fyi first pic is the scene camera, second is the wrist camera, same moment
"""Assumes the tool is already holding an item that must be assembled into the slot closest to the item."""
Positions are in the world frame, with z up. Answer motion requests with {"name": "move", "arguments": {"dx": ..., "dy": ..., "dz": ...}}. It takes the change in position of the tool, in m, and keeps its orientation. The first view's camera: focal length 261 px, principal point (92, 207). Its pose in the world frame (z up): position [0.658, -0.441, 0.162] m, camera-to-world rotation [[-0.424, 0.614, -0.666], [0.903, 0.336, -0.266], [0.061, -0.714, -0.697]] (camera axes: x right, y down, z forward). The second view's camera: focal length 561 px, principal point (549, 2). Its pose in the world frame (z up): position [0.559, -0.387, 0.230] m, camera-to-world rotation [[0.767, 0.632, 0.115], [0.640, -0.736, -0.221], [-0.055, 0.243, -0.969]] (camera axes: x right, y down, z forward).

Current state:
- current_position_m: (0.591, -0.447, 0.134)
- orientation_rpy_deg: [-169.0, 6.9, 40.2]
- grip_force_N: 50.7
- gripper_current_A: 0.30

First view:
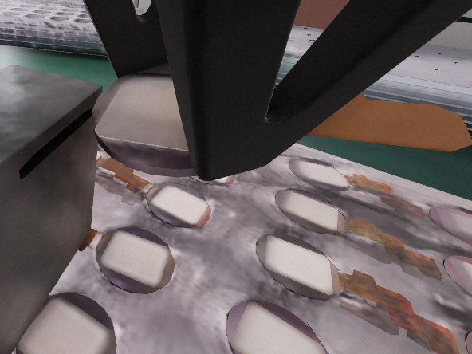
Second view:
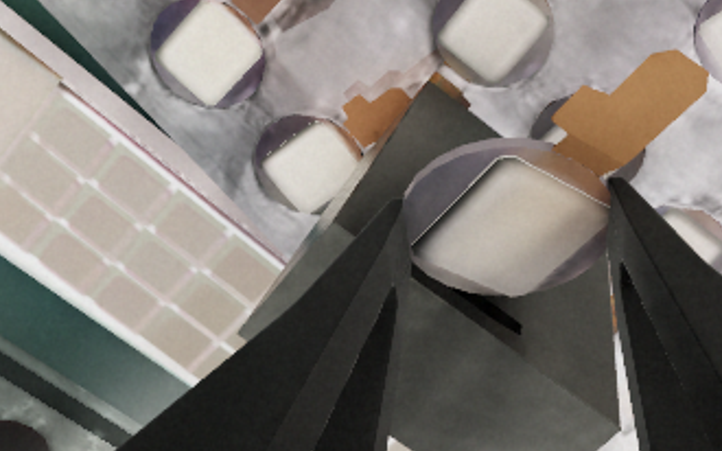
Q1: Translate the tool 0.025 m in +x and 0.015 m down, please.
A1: {"name": "move", "arguments": {"dx": 0.025, "dy": 0.000, "dz": -0.015}}

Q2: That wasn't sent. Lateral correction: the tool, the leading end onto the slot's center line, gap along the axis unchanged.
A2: {"name": "move", "arguments": {"dx": 0.004, "dy": 0.000, "dz": -0.011}}
